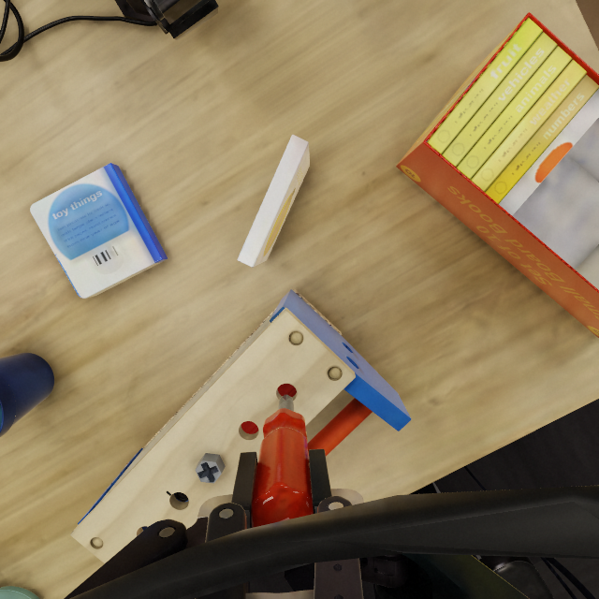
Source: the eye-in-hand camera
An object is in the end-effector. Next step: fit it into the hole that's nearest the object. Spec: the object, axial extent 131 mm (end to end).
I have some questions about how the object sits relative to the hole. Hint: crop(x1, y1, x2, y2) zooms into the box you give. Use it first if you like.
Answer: crop(220, 320, 320, 420)
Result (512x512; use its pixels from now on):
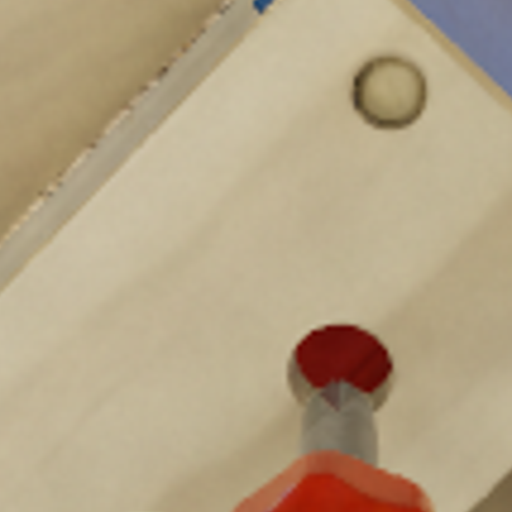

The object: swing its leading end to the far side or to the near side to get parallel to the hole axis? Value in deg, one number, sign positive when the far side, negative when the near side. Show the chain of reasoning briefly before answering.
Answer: Leading end at [339, 394]
30 mm back along its center line: [337, 479]
If it were straight, that would be at [321, 491]
The difference has a component of 14.3 px to the near side
At about 7.76 px/mm, that's 14.3 / 7.76 = 1.8 mm
Its tail end leans asin(1.8 / 30) = 3° that way, so its leading end points to the far side
Final answer: -3

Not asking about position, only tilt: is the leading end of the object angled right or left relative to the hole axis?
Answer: Left
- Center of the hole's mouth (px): [340, 374]
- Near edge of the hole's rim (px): [349, 325]
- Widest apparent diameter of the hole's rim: 105 px
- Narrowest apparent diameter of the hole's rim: 98 px
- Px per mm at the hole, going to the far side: 6.8
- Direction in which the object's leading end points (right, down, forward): [-0.02, -0.10, 0.99]
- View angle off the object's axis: 20°
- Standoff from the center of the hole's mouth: 9.4 mm
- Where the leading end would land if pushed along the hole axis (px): [344, 367]
